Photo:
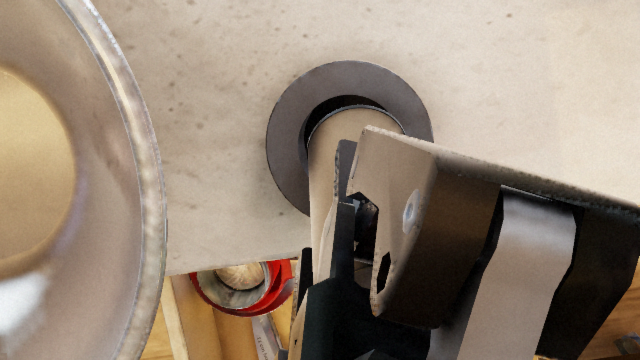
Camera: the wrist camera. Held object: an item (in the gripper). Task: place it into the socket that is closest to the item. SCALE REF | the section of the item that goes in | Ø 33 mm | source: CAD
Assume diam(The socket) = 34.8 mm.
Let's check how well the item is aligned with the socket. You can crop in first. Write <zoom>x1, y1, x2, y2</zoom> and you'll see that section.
<zoom>260, 70, 470, 280</zoom>
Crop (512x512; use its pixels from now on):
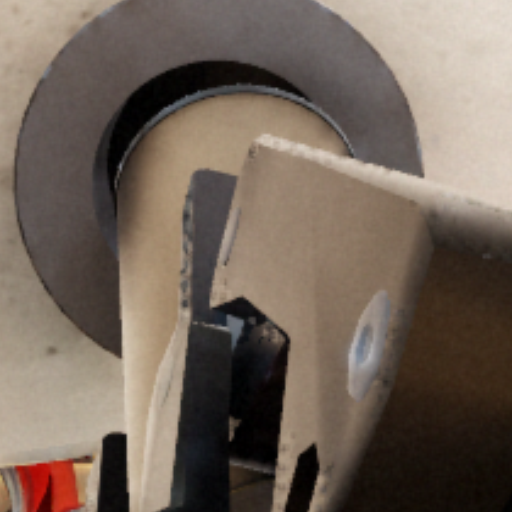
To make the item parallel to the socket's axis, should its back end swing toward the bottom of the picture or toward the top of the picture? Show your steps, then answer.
Leading end at (236, 195)
10 mm back along its center line: (243, 232)
If it were straight, that would be at (234, 206)
The difference has a component of 27.1 px toward the bottom of the picture
At about 7.68 px/mm, that's 27.1 / 7.68 = 3.5 mm
Its back end leans asin(3.5 / 10) = 20° that way, so its leading end points toward the top of the picture
Final answer: Up
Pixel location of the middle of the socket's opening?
(216, 185)
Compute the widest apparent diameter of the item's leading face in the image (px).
246
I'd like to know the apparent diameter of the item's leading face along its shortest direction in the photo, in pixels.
211
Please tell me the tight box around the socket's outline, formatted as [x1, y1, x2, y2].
[91, 60, 342, 306]
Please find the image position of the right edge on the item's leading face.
(359, 189)
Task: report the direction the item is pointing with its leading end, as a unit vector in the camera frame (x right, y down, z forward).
[-0.04, -0.52, 0.85]
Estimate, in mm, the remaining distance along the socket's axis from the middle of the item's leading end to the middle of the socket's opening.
Hard to tell from nearly end-on: about 0 to 22 mm. A look from the side would help.
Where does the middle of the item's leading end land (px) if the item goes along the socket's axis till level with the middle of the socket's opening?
(237, 187)
